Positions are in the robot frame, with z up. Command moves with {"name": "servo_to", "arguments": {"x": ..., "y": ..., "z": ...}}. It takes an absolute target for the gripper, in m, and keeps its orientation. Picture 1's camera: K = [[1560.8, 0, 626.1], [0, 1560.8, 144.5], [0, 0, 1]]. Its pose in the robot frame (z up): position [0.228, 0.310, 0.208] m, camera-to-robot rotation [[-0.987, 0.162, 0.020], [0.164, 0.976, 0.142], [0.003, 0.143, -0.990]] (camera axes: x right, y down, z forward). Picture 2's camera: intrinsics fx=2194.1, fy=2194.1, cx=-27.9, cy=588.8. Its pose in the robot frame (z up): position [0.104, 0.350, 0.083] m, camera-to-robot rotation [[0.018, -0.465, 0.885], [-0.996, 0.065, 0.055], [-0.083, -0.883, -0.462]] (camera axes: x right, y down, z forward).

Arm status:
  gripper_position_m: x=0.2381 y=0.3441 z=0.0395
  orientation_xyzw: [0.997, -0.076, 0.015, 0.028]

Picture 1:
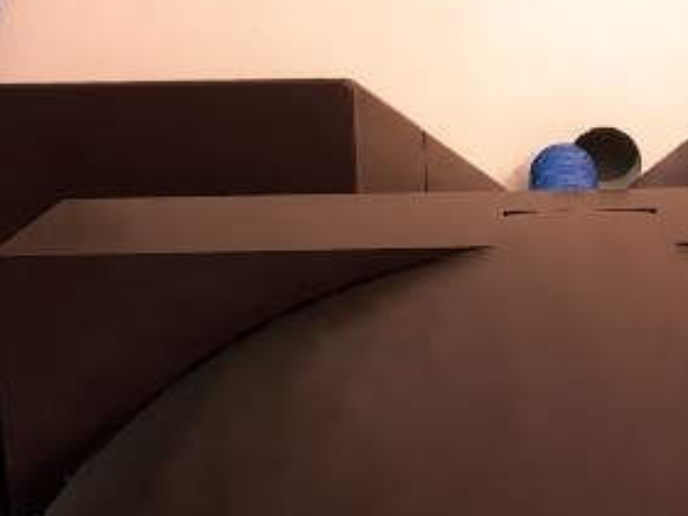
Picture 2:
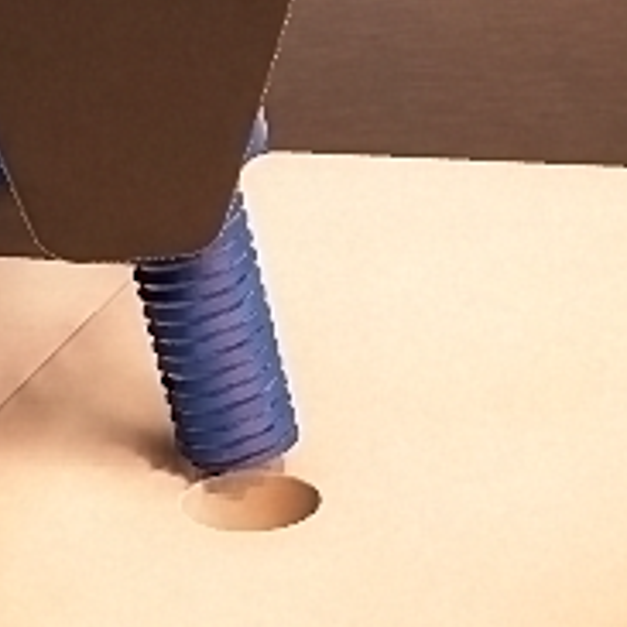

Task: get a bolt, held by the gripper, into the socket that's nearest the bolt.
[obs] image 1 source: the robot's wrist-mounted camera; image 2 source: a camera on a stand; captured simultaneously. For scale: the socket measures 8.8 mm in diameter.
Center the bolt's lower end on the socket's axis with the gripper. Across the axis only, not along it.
{"name": "servo_to", "arguments": {"x": 0.2331, "y": 0.3439, "z": 0.0395}}
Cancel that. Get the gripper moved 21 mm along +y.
{"name": "servo_to", "arguments": {"x": 0.2381, "y": 0.3651, "z": 0.0395}}
